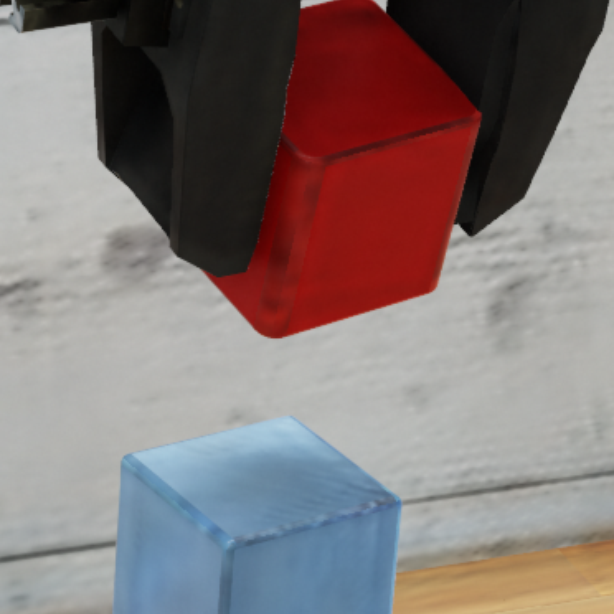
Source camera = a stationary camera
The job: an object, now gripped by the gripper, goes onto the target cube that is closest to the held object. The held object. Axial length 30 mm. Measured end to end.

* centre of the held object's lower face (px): (296, 252)
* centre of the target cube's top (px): (261, 475)
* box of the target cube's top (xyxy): [116, 410, 407, 544]
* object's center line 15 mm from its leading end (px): (316, 165)
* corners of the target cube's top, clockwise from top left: (116, 452), (293, 410), (407, 497), (227, 544)
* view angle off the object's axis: 52°
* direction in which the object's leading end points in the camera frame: [-0.21, 0.75, 0.62]
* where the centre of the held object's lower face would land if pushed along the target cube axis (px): (278, 490)
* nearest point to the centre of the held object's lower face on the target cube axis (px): (279, 238)
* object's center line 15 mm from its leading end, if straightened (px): (304, 149)
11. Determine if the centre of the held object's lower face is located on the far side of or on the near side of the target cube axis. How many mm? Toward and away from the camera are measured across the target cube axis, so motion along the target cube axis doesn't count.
4 mm to the near side
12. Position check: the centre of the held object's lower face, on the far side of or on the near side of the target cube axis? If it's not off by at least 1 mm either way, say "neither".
near side
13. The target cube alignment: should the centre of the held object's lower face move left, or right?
left
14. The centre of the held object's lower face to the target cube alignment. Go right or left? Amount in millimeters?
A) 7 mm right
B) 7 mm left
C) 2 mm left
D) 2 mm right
C
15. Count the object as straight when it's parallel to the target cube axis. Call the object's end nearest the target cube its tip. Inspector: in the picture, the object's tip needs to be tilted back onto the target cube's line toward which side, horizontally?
Right
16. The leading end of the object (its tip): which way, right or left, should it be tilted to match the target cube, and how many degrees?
Right, 7°
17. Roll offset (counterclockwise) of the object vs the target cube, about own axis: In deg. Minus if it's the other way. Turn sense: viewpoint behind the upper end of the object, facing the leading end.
+3
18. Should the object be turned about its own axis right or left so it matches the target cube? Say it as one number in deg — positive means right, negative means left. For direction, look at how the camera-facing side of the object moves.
-3
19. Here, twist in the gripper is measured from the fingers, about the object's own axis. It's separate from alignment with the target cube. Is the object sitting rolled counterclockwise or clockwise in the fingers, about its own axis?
counterclockwise
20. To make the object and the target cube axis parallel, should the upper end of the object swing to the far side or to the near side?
far side
